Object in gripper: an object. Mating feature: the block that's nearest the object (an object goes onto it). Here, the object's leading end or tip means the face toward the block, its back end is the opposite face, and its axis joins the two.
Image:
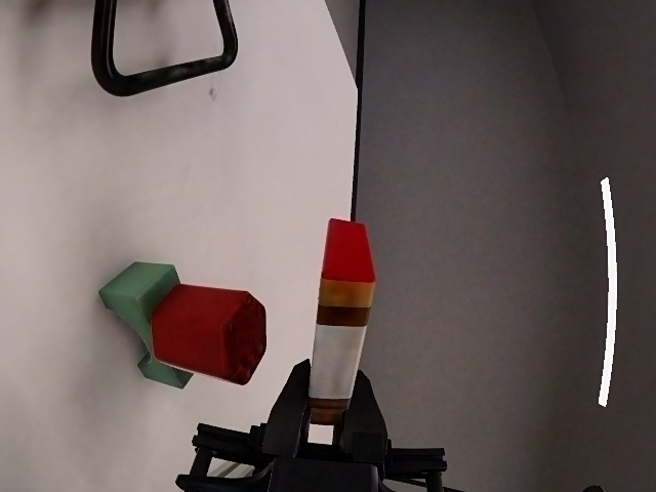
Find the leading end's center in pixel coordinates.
[315, 323]

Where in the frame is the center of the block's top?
[248, 339]

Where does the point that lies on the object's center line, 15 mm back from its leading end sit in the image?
[352, 327]

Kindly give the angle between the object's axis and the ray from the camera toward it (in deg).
89°

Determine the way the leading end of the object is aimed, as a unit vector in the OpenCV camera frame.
[-0.99, -0.11, 0.00]

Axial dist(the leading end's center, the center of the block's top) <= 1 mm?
no

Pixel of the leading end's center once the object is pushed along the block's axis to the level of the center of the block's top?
[250, 315]

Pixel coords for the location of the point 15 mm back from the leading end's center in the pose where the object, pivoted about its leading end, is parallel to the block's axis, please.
[351, 326]

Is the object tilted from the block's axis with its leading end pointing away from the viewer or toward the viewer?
toward

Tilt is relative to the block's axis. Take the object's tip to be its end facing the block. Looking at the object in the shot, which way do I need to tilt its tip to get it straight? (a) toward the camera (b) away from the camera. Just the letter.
b

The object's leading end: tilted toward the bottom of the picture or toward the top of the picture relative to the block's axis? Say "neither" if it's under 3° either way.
neither
